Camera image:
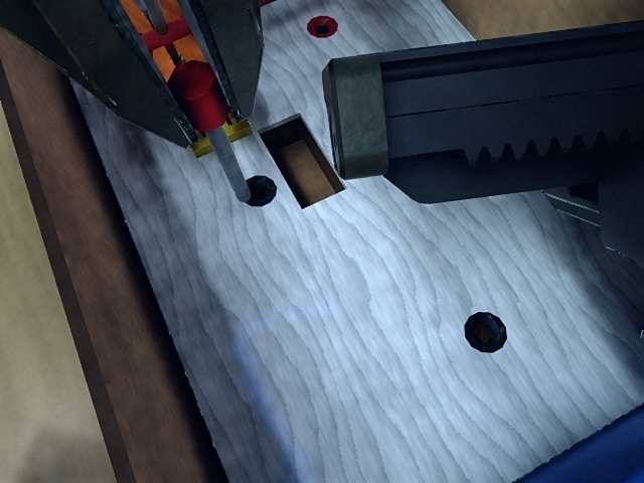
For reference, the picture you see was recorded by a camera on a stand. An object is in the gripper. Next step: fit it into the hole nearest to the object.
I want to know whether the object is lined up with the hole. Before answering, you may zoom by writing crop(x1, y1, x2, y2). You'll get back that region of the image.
crop(160, 110, 300, 250)
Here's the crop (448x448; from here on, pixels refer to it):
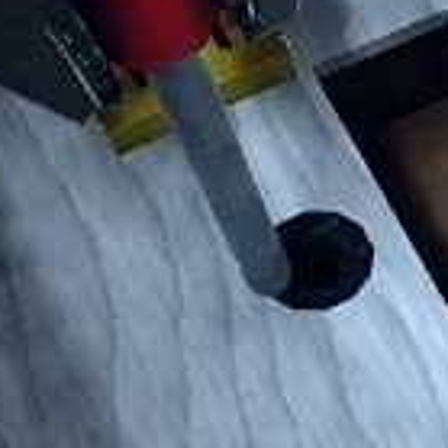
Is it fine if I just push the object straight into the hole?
No. Tilt the object's rear end 3 degrees right and 4 degrees farther from the camera, pivoting on its lower end. Move the object 4.1 mm right and 2.1 mm farther from the camera. Then push it straight in.
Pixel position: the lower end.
(274, 288)
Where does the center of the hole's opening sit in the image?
(315, 260)
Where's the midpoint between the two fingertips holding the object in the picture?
(178, 53)
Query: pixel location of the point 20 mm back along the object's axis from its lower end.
(222, 171)
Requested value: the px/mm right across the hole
11.6
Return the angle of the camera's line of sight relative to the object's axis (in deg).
28
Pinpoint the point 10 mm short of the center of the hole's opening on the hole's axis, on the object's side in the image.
(298, 195)
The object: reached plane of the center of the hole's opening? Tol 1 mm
yes
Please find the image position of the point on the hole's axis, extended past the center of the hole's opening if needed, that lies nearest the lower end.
(314, 255)
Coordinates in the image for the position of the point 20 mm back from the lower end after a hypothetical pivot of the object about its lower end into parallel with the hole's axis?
(230, 152)
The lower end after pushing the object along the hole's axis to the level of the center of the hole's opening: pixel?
(275, 293)
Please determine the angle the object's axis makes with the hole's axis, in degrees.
5
